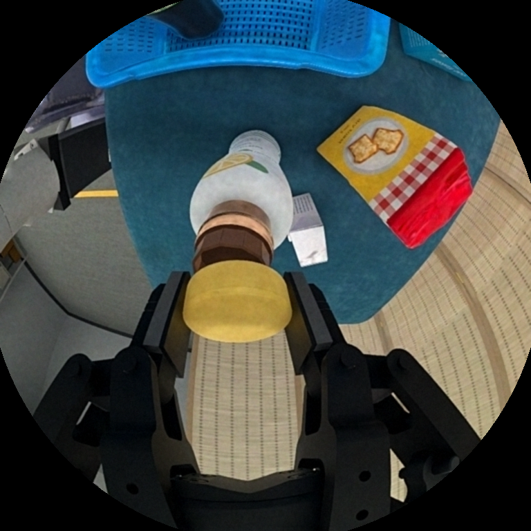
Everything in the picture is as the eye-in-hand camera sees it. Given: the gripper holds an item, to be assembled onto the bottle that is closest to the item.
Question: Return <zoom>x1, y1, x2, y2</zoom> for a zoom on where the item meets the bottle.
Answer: <zoom>130, 200, 300, 370</zoom>
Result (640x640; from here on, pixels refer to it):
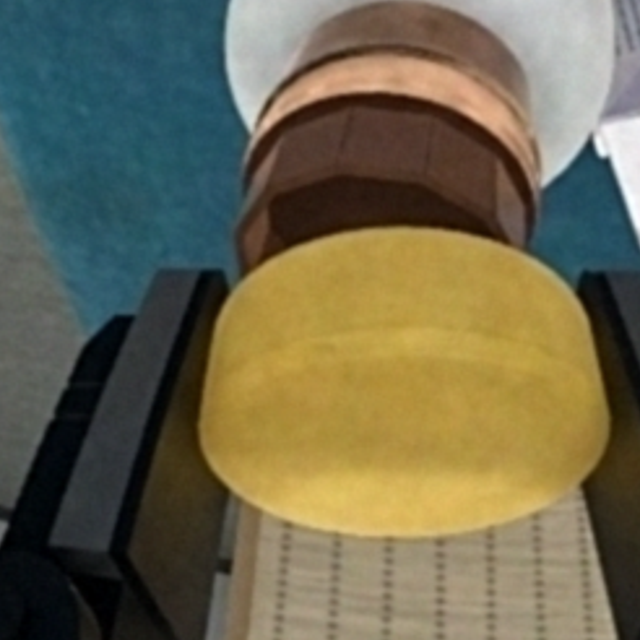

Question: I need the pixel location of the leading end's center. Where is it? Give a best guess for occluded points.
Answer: x=402, y=354

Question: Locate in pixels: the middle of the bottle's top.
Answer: x=375, y=276

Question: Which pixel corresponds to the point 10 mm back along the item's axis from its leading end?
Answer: x=404, y=436

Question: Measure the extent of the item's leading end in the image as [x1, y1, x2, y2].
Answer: [216, 220, 588, 443]

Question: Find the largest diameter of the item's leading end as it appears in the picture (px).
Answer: 372 px

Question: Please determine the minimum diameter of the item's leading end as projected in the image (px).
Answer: 223 px

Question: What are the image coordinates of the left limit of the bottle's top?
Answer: x=233, y=254

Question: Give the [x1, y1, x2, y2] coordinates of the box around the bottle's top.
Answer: [233, 164, 522, 359]

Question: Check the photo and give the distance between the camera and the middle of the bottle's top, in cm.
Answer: 8.5 cm

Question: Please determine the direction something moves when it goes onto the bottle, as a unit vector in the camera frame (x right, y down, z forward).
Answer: [0.01, -0.73, 0.68]

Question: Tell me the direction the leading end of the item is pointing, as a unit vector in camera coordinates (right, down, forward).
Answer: [-0.11, -0.72, 0.69]

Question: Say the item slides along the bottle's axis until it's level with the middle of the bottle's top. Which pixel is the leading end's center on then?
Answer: x=411, y=280

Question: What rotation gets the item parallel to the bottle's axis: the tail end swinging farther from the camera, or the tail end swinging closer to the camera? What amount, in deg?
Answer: farther, 2°

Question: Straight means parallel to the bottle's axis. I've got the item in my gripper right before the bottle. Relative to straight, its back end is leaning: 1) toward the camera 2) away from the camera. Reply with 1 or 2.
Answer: 1

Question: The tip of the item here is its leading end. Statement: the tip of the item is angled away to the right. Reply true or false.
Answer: false
